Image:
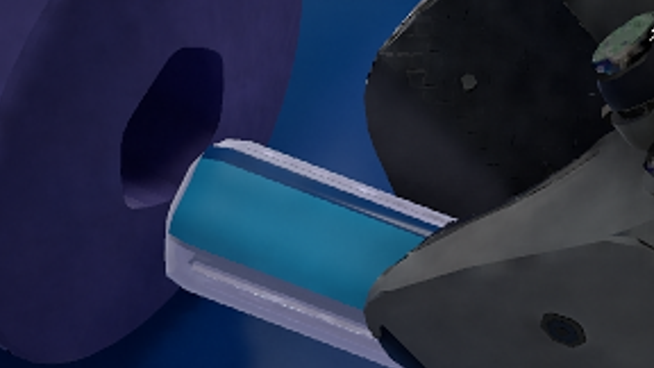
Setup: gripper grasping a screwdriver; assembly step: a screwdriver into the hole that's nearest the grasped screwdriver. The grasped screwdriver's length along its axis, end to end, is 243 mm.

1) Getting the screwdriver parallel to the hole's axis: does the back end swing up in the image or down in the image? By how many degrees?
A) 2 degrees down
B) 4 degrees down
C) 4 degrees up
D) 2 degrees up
B

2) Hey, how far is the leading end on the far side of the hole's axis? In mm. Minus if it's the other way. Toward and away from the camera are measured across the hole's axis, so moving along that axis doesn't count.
5.4

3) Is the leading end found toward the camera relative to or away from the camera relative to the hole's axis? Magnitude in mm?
Away, 5.4 mm

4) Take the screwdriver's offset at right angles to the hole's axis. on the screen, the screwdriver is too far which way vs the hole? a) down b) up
a

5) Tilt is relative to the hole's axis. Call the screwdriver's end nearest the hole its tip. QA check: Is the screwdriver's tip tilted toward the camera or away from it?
The tip is tilted 8° toward the camera.

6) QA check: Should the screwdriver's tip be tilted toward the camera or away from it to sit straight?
The tip should be tilted 8° away from the camera.
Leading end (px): (186, 202)
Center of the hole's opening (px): (175, 128)
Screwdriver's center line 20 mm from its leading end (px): (318, 251)
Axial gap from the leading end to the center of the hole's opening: 3.7 mm
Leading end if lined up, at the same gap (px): (199, 139)
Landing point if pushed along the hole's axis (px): (164, 191)
